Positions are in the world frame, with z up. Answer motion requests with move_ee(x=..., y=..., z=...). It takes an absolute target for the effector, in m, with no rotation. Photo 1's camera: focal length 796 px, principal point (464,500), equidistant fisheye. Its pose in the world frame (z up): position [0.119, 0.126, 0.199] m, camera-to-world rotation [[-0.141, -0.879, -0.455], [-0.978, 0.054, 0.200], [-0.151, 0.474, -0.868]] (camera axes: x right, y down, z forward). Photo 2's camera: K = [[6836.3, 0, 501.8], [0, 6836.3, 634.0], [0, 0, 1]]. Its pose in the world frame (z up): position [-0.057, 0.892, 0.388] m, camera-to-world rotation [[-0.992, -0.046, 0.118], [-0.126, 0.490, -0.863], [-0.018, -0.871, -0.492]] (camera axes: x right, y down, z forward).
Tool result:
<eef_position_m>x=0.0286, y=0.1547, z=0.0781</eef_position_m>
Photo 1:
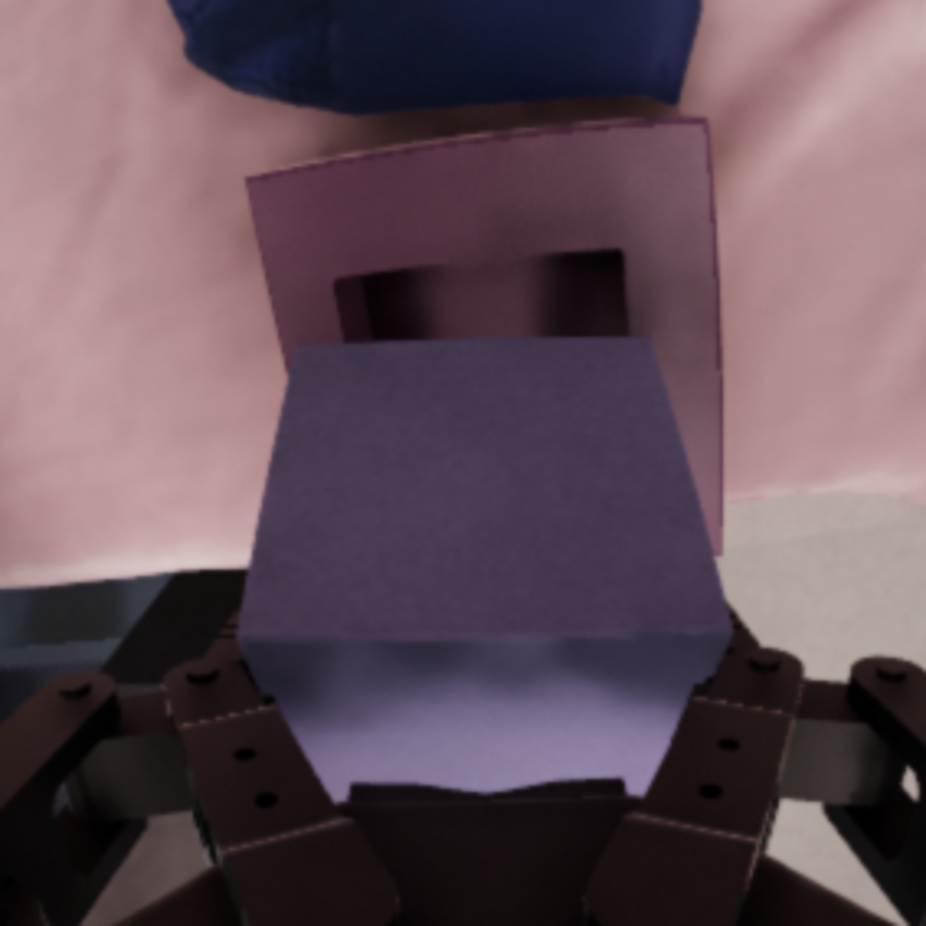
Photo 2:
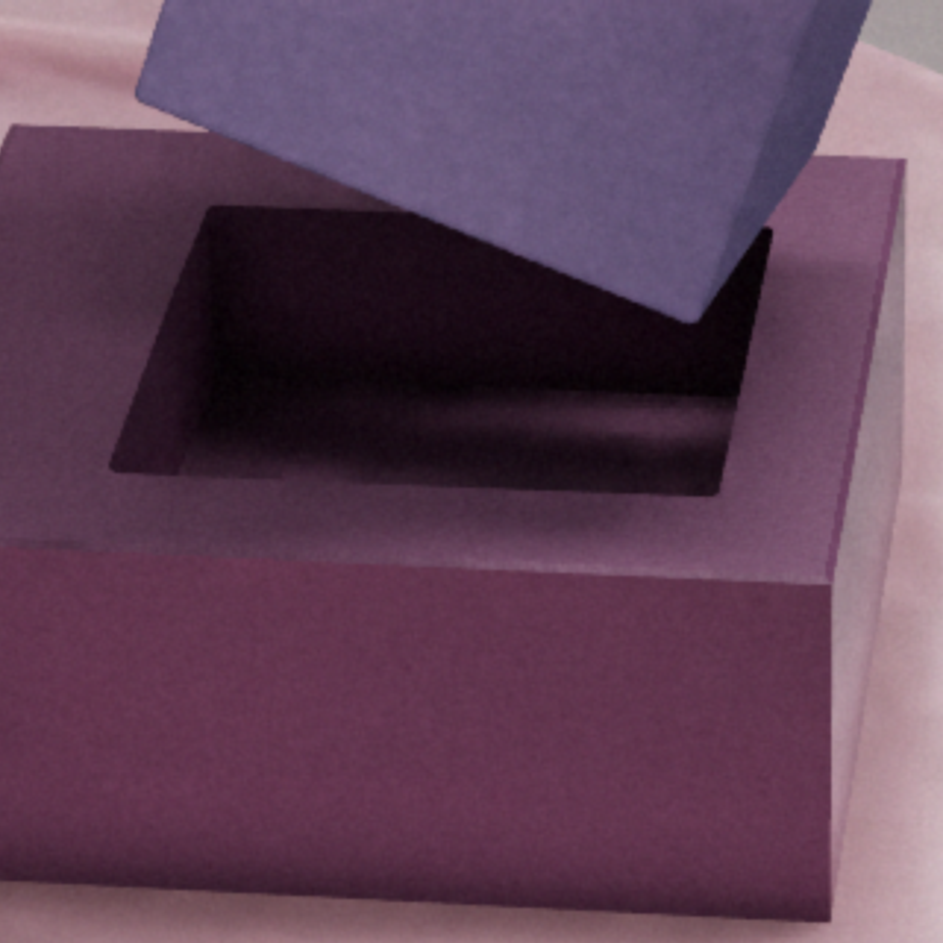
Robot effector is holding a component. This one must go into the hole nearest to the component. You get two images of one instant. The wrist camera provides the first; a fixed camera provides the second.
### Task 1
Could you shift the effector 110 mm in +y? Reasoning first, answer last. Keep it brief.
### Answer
Now at x=0.0286, y=0.1547, z=0.0781
Move by x=0.0000, y=0.1100, z=0.0000
x: 0.0286 + 0.0000 = 0.0286
y: 0.1547 + 0.1100 = 0.2647
z: 0.0781 + 0.0000 = 0.0781
=> move_ee(x=0.0286, y=0.2647, z=0.0781)
